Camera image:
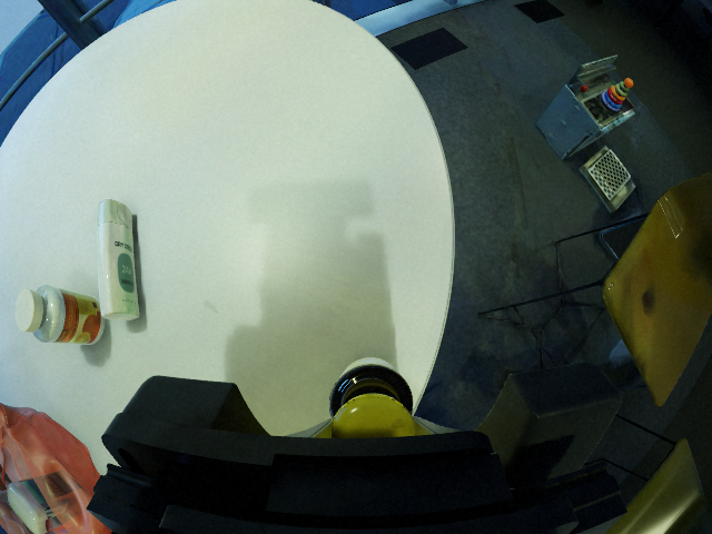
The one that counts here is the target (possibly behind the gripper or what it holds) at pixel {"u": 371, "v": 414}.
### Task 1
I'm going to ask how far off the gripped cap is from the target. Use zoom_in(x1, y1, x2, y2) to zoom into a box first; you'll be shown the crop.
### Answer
zoom_in(290, 360, 440, 510)
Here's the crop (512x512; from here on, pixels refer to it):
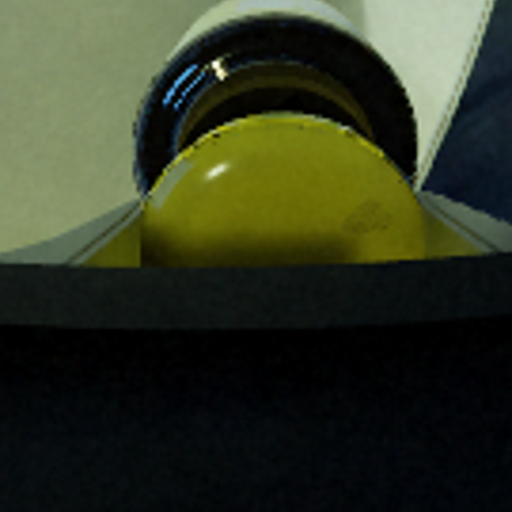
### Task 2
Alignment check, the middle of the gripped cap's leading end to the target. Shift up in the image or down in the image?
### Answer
up
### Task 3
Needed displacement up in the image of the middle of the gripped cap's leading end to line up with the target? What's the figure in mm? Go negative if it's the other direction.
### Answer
7.2
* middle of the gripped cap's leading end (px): (281, 246)
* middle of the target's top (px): (277, 187)
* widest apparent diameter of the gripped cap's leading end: 276 px
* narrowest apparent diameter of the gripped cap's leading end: 259 px
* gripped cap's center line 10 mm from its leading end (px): (282, 261)
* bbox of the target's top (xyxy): [172, 86, 381, 283]
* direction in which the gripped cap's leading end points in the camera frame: [0.04, 0.28, 0.96]
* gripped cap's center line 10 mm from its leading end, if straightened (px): (282, 266)
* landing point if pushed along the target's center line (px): (281, 231)
